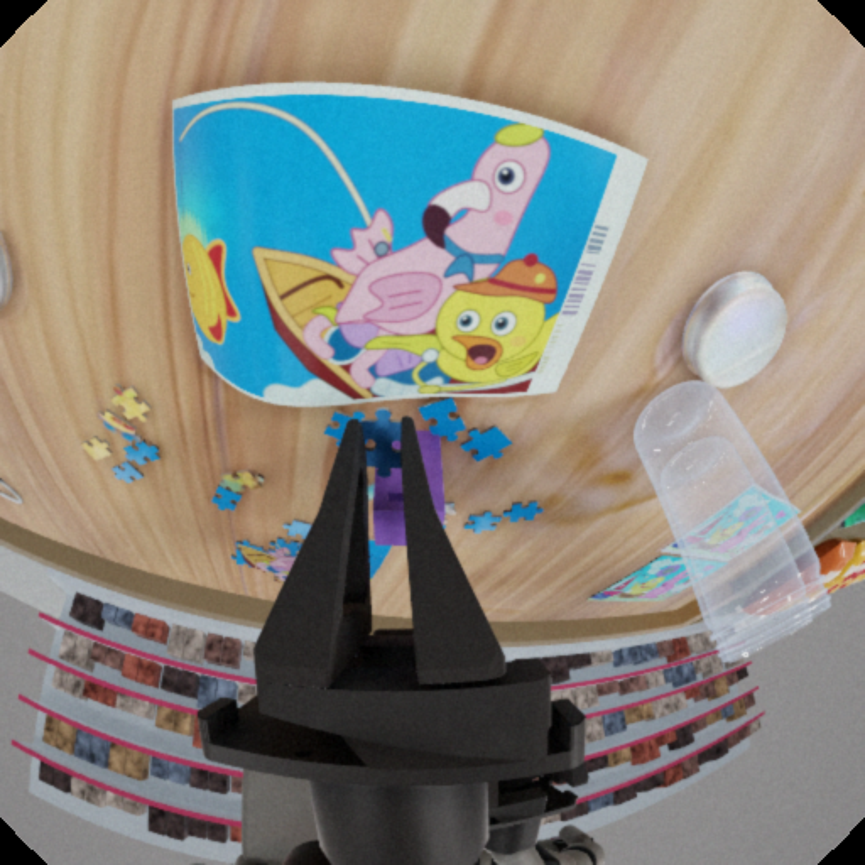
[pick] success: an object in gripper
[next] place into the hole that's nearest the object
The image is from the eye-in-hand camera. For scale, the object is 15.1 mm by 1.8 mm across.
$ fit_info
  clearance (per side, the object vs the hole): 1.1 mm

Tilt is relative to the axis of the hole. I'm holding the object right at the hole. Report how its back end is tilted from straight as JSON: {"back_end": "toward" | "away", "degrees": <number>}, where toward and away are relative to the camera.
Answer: {"back_end": "away", "degrees": 9}
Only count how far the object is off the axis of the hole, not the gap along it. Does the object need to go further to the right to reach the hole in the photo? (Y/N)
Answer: Y
